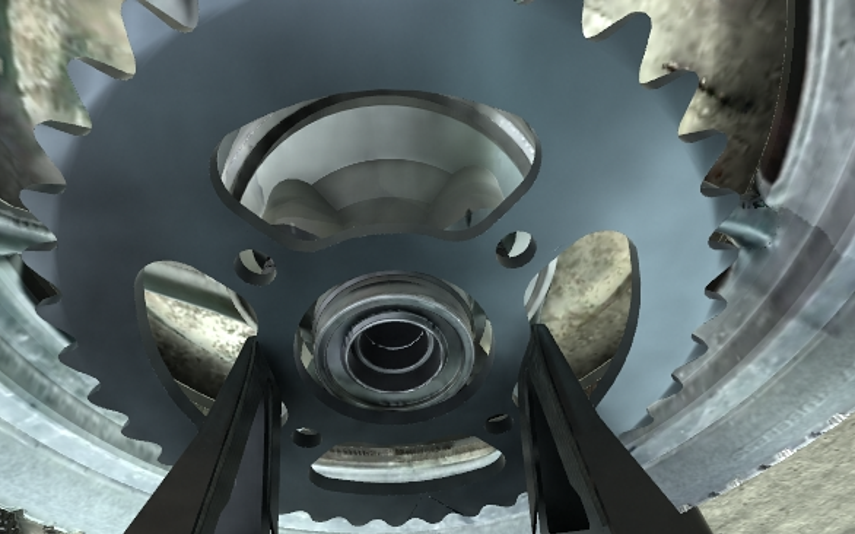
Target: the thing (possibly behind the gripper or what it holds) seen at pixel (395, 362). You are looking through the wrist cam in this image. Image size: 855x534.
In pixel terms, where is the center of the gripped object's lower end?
[395, 345]

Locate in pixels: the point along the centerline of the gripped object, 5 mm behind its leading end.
[395, 356]

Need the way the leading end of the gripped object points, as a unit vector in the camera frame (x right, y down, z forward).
[-0.05, -0.64, 0.77]

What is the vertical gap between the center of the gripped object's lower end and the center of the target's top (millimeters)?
8.6

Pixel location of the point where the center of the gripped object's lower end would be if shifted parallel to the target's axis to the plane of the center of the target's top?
[394, 328]

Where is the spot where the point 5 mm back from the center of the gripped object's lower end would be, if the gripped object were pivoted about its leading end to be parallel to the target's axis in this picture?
[395, 356]

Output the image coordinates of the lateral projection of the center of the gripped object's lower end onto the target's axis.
[395, 379]

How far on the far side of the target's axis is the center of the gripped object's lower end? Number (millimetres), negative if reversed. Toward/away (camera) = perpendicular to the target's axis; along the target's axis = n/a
-14.4

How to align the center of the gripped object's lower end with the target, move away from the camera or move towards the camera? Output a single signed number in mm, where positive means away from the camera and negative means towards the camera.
14.4

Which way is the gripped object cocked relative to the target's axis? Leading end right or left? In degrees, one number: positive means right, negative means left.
1

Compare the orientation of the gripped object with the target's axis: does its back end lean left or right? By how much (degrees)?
1° left

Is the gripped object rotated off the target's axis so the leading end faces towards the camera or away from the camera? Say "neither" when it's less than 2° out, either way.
neither
